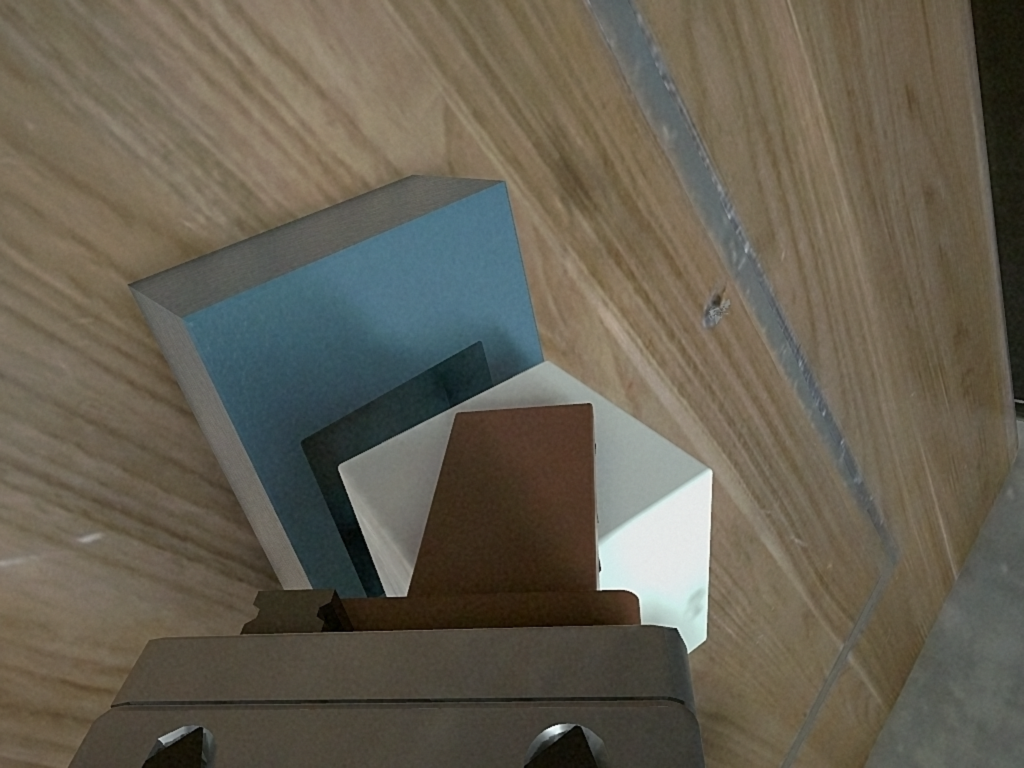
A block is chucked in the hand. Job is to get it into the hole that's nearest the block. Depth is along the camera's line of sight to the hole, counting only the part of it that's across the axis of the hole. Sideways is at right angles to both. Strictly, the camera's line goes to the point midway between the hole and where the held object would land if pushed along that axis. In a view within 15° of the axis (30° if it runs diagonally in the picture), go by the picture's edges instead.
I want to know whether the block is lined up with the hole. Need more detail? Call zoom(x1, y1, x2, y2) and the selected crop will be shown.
zoom(0, 168, 600, 768)
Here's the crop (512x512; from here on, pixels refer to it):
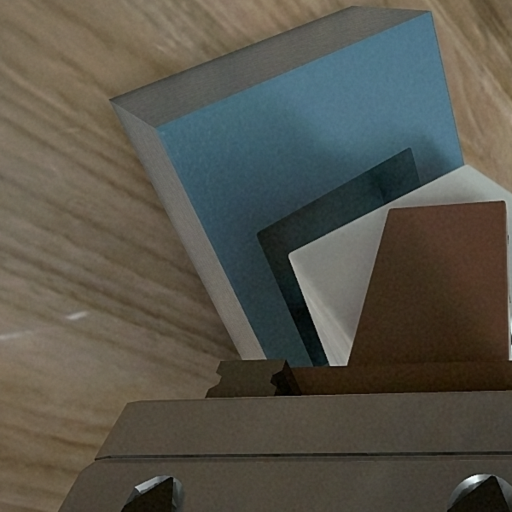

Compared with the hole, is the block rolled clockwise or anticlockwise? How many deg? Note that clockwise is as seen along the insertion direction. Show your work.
Across its leading end, its midline runs from (314, 325) to (476, 233)
Matched to the hole, that would run from (314, 325) to (477, 234)
So it's rolled about 0°
So: 0°

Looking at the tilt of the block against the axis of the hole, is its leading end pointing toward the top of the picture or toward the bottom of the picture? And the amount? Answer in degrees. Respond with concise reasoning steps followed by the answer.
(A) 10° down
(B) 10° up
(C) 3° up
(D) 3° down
Leading end at (400, 276)
10 mm back along its center line: (419, 296)
If it were straight, that would be at (422, 290)
The difference has a component of 6.9 px toward the bottom of the picture
At about 3.77 px/mm, that's 6.9 / 3.77 = 1.8 mm
Its rear end leans asin(1.8 / 10) = 10° that way, so its leading end points toward the top of the picture
So: B

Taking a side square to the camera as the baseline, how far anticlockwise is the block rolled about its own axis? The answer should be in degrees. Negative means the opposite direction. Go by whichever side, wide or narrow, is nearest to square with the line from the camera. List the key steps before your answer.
Across its leading end, its midline runs from (314, 325) to (476, 233)
Square to the camera, that would run from (329, 346) to (468, 210)
So it's rolled about 22° clockwise
So: -22

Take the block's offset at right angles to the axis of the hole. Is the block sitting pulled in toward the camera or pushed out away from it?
Pulled in toward the camera, 10.0 mm.

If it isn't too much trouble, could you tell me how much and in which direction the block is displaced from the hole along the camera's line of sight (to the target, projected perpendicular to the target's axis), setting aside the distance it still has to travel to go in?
10.0 mm toward the camera

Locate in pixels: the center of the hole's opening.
(363, 258)

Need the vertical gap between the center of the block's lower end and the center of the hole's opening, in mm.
29.8 mm

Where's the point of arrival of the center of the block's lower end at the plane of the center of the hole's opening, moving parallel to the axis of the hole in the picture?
(344, 242)
